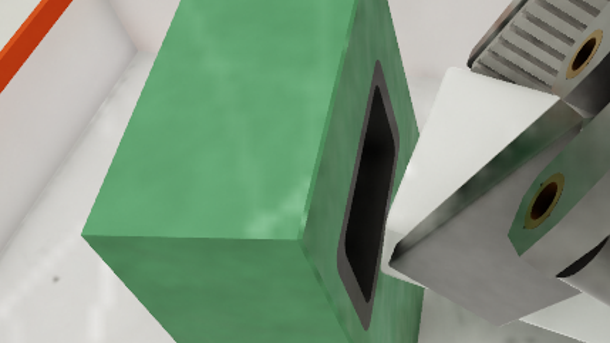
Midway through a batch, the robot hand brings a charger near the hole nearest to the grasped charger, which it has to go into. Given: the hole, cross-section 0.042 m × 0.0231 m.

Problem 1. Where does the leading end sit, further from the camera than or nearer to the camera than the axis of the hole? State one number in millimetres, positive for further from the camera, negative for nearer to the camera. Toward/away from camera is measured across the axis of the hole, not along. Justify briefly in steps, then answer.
Leading end at [414, 167], hole at [372, 191]
Gap along the axis ≈ 8.7 mm
Pushed straight in, it lands at [372, 167]
Its miss has a component of 0.4 px nearer to the camera
Scale that way ≈ 1.2 px/mm
Offset = 0.4 / 1.2 = 0.3 mm
=> -0.3
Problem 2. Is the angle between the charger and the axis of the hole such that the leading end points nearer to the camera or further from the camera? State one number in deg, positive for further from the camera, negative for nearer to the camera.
-6
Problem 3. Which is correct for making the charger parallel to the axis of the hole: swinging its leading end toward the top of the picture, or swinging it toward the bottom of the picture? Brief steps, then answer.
Leading end at [414, 167]
10 mm back along its center line: [461, 182]
If it were straight, that would be at [463, 166]
The difference has a component of 15.1 px toward the bottom of the picture
At about 5.0 px/mm, that's 15.1 / 5.0 = 3.0 mm
Its rear end leans asin(3.0 / 10) = 17° that way, so its leading end points toward the top of the picture
=> down
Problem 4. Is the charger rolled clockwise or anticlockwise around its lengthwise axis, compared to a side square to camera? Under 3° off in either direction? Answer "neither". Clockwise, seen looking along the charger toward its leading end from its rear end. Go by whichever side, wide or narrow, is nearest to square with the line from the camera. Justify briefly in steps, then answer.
Across its leading end, its midline runs from [381, 250] to [442, 94]
Square to the camera, that would run from [383, 263] to [444, 69]
So it's rolled about 35° clockwise
=> clockwise
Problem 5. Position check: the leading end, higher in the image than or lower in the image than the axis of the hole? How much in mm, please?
5.0 mm higher
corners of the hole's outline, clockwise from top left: [376, 78], [396, 148], [368, 308], [342, 247]
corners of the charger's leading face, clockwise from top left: [449, 59], [436, 127], [377, 277], [384, 219]
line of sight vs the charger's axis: 84°
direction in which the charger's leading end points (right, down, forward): [-0.93, -0.30, 0.19]
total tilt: 18°
